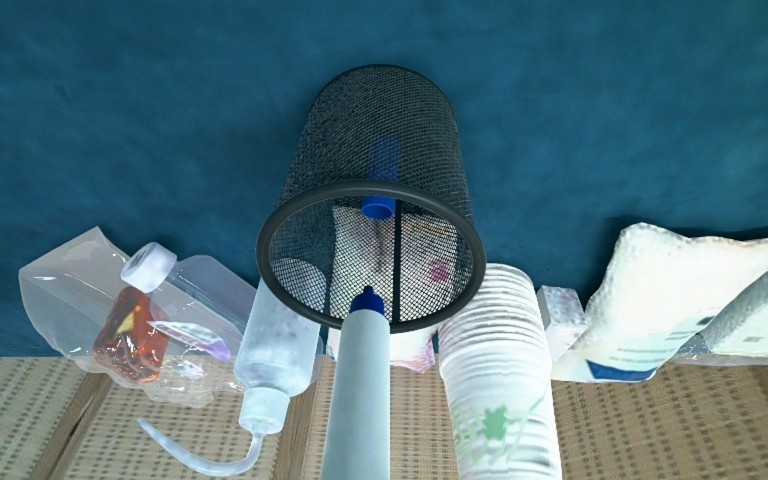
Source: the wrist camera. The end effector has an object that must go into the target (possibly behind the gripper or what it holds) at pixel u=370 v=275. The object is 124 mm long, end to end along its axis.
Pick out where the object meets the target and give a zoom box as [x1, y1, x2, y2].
[80, 40, 520, 480]
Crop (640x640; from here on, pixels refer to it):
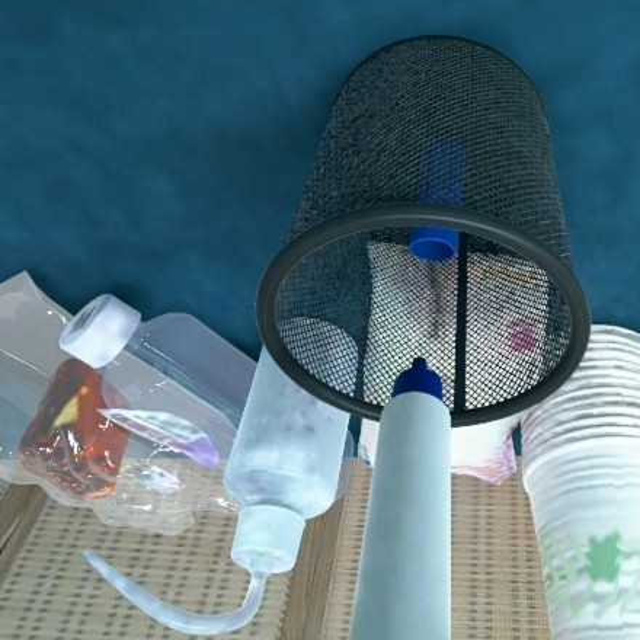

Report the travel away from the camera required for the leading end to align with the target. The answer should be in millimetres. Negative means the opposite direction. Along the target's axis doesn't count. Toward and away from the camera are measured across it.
-4.5

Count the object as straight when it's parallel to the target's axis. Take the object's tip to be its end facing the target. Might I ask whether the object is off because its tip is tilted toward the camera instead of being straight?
No

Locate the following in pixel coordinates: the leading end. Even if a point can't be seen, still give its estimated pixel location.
(419,362)

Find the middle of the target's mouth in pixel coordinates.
(422,342)

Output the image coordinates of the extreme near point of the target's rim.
(432,227)

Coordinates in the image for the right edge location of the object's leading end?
(427,362)

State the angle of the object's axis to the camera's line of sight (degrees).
36°

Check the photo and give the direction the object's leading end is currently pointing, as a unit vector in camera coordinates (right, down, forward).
[0.01, -0.49, 0.87]

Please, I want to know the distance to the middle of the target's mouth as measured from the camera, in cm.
17.2 cm

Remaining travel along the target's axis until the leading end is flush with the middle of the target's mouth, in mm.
3.2 mm

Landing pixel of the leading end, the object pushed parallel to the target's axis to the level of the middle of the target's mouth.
(420,352)
